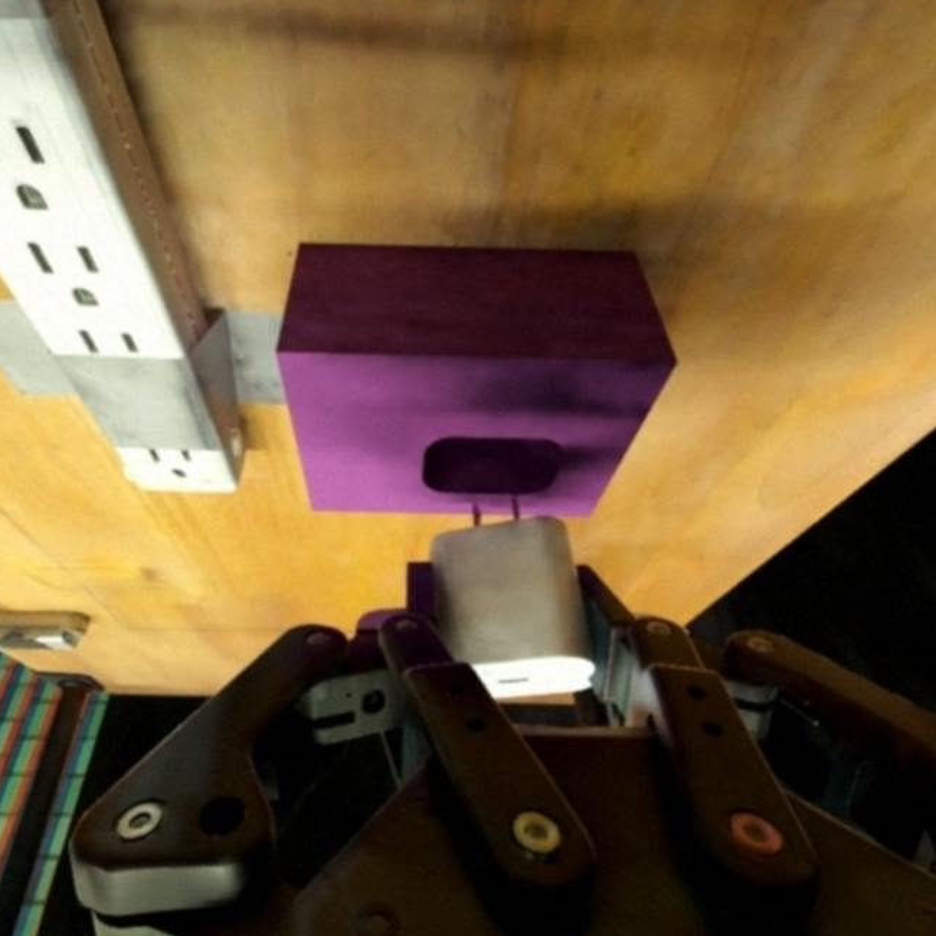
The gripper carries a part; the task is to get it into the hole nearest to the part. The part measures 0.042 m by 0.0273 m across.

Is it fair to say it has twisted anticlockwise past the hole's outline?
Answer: Yes
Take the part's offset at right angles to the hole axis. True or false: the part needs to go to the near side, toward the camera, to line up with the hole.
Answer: True
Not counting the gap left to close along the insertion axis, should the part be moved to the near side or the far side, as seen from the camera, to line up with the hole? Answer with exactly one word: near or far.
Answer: near
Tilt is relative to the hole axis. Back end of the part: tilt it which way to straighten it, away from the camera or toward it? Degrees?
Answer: Away from the camera, 2.2°
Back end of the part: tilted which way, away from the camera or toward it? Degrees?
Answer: Toward the camera, 2.2°
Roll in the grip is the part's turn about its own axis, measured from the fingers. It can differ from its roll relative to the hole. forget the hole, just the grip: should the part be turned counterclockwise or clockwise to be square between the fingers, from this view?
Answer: clockwise
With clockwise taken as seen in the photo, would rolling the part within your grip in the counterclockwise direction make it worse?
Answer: Yes
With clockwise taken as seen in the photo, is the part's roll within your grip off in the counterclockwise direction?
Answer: Yes
